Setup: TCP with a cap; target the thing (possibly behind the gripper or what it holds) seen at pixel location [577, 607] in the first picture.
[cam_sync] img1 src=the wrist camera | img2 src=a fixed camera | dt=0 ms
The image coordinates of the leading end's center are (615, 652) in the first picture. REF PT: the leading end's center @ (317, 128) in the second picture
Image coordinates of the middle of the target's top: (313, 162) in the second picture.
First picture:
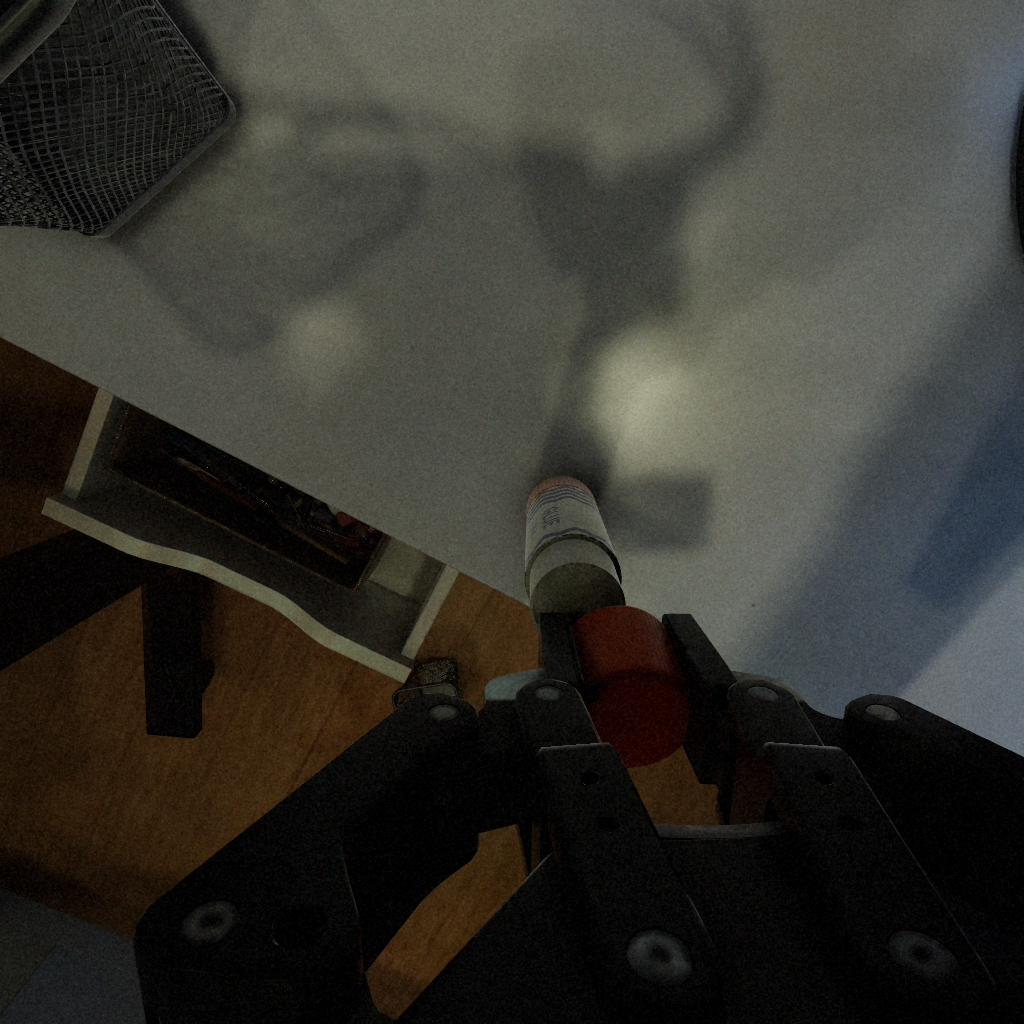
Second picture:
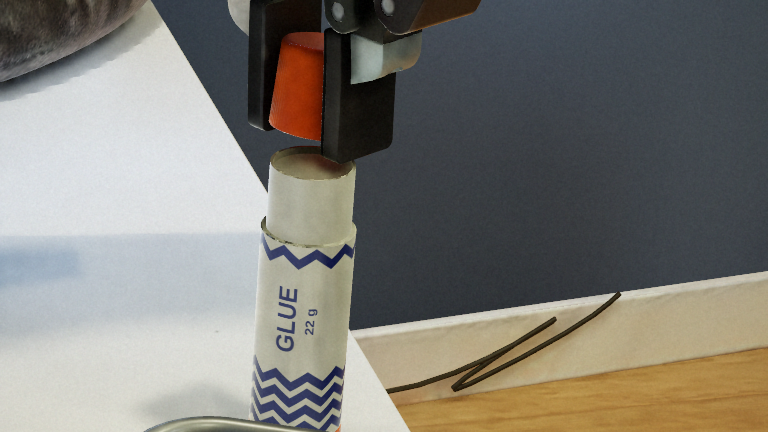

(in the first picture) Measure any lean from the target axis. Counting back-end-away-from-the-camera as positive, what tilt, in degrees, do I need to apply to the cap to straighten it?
-10 degrees

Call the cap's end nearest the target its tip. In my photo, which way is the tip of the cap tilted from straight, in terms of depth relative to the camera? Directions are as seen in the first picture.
Toward the camera

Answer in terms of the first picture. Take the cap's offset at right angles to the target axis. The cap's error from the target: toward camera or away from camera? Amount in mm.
Away from camera, 11.4 mm.

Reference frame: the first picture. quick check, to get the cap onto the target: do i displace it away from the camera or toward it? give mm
toward the camera, 11.4 mm

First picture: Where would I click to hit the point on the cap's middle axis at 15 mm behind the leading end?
(625, 693)

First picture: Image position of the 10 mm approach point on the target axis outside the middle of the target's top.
(580, 624)

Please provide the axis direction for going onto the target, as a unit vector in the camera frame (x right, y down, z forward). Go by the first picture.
[0.03, -0.25, 0.97]

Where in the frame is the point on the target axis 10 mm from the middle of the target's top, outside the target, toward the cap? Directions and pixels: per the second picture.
(315, 129)

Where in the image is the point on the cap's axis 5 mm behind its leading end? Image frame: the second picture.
(319, 111)

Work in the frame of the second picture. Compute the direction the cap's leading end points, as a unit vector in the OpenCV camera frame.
[-0.16, 0.95, 0.27]

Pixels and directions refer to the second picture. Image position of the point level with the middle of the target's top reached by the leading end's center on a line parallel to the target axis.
(316, 143)

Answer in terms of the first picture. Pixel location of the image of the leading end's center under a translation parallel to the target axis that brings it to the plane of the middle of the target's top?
(612, 644)
